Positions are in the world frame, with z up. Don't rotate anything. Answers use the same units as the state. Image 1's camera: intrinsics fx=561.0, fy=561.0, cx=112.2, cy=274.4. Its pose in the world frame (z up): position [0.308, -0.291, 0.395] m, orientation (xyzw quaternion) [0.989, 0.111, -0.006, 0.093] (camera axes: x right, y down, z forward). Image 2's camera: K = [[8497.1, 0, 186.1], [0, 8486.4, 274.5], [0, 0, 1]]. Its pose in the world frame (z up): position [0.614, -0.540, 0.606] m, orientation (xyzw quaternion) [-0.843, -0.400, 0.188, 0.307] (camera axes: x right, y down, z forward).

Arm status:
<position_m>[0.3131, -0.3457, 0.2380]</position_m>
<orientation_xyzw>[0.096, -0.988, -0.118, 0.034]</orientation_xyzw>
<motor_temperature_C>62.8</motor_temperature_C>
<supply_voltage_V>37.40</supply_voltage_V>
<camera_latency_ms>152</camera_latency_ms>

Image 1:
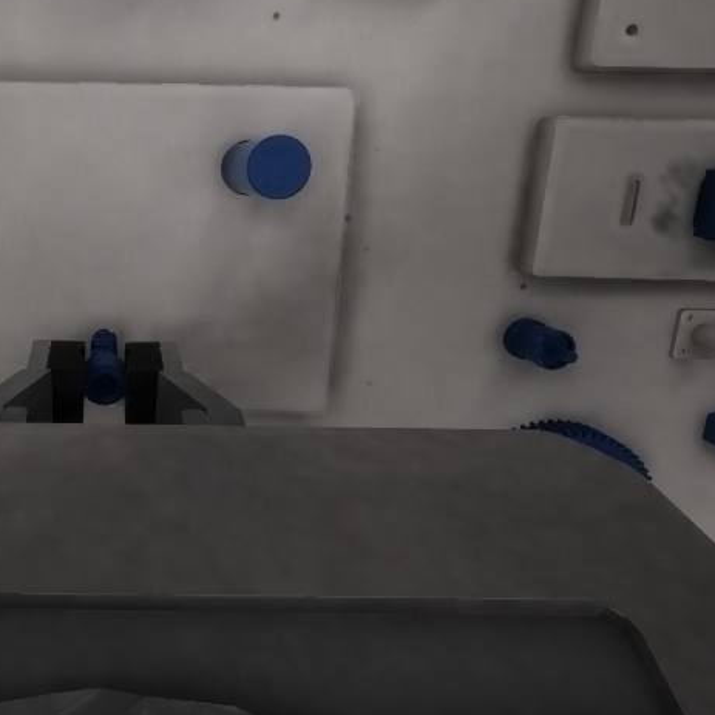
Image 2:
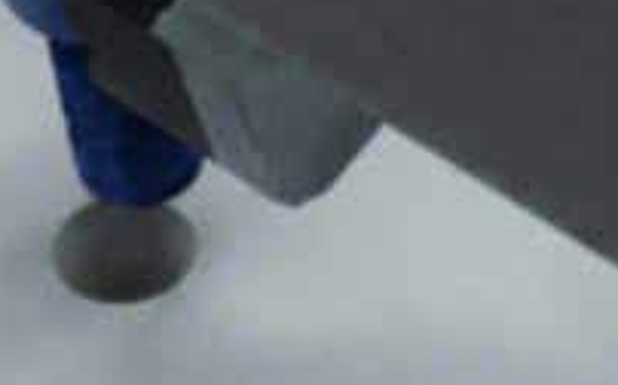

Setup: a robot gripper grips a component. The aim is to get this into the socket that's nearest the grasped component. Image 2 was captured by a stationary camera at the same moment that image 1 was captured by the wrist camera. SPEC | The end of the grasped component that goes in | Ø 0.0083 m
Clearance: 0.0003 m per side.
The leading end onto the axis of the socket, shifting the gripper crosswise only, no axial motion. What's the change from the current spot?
[0.0002, -0.0022, 0.0000]
